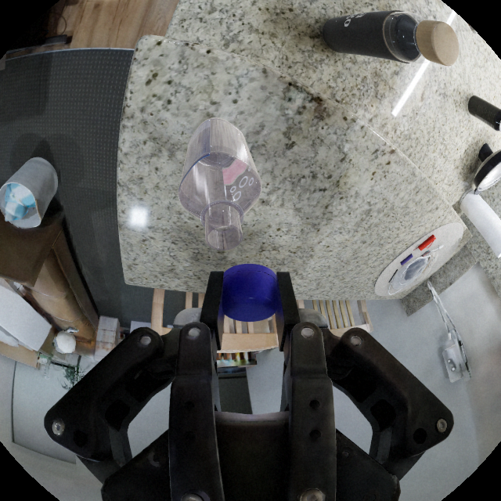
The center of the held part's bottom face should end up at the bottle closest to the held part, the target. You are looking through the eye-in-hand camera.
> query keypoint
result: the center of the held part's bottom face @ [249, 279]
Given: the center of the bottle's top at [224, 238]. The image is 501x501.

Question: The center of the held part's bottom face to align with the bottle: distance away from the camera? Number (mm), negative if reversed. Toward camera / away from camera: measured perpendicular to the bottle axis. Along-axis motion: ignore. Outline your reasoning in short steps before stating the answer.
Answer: Leading end at [249, 279], bottle at [224, 238]
Gap along the axis ≈ 38.0 mm
Pushed straight on, it lands at [240, 230]
Its miss has a component of 5.0 px closer to the camera
Scale that way ≈ 1.06 px/mm
Offset = 5.0 / 1.06 = 4.7 mm
=> 4.7

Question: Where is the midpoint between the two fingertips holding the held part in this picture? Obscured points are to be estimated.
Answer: [249, 284]

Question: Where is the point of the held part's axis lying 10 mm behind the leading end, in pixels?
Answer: [249, 295]

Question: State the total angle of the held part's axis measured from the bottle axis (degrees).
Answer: 9
